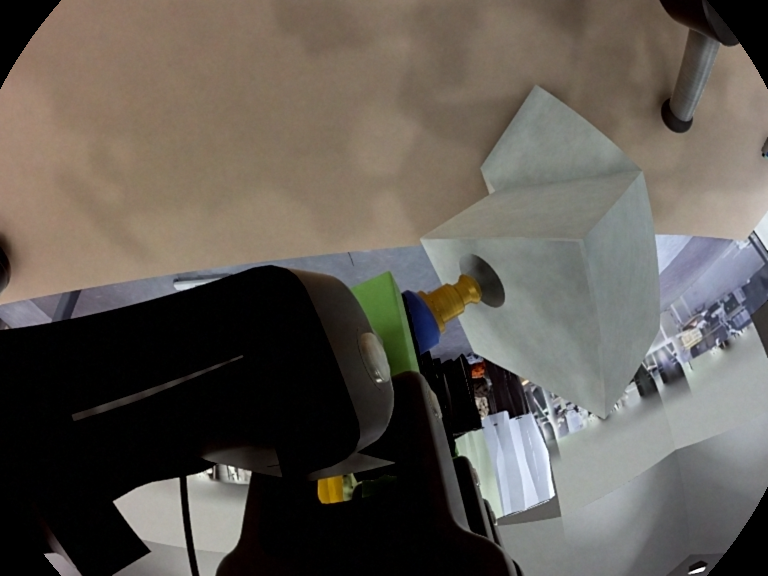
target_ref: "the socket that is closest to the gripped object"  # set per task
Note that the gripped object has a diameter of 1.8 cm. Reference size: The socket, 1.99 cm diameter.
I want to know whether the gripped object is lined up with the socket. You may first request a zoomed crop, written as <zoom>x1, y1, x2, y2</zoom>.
<zoom>410, 210, 590, 390</zoom>
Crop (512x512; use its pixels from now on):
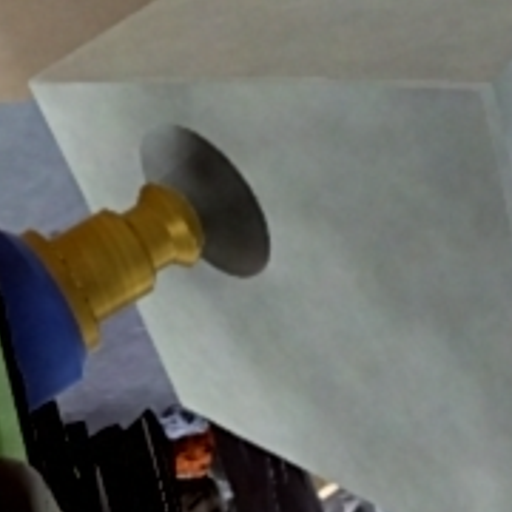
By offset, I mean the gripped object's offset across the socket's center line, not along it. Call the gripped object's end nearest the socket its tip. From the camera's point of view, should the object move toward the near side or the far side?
Toward the far side.
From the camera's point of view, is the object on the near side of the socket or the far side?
The near side.
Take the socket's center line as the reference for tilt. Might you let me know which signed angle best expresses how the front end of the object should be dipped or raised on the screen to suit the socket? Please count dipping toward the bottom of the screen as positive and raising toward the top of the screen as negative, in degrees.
-6°
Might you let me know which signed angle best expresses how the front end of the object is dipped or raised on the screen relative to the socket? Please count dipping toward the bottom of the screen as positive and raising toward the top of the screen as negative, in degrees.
+6°
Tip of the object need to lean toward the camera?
No
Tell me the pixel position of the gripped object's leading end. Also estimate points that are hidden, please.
[183, 216]
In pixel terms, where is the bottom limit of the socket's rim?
[257, 275]
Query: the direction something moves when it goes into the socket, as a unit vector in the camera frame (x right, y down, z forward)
[0.81, -0.54, 0.23]
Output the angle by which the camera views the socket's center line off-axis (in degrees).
61 degrees
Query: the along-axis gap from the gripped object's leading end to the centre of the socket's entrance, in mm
4.0 mm
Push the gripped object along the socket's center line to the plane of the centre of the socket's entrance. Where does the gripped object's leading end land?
[209, 195]
